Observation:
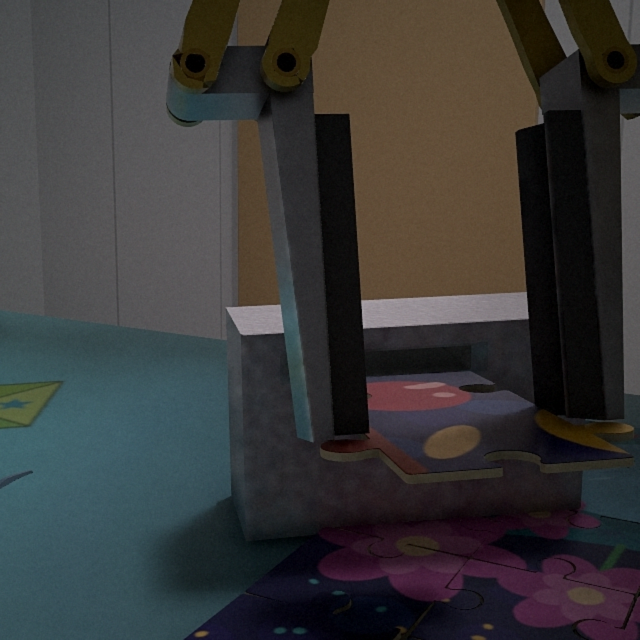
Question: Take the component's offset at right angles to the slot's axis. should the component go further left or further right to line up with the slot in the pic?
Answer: further right
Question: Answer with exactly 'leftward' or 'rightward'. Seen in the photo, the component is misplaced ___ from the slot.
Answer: leftward
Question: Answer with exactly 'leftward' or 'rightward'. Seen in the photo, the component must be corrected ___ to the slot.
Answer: rightward
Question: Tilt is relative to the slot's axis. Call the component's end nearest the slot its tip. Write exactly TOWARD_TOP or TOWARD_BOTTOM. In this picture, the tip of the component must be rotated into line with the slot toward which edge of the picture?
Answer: TOWARD_TOP
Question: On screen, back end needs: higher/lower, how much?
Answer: Lower, 5°
